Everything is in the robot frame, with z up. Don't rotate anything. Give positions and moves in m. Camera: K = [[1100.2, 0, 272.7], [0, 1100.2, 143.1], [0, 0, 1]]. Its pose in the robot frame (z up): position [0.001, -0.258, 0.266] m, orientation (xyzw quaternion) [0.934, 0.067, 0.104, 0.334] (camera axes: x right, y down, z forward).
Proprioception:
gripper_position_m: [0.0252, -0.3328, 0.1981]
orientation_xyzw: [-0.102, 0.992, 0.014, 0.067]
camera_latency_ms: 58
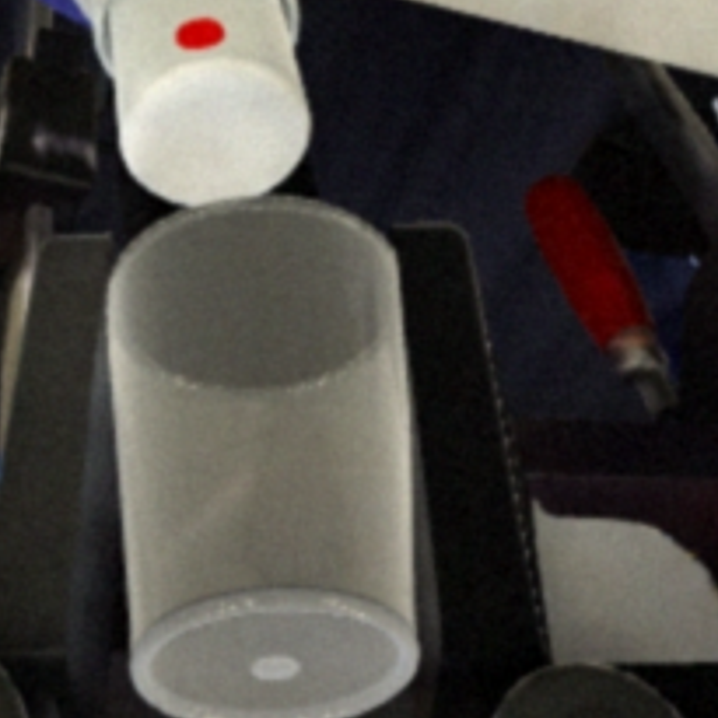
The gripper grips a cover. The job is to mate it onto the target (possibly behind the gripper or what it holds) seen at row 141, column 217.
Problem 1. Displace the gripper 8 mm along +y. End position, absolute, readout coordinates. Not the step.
[0.0252, -0.3248, 0.1981]
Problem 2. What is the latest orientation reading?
[-0.102, 0.992, 0.014, 0.067]
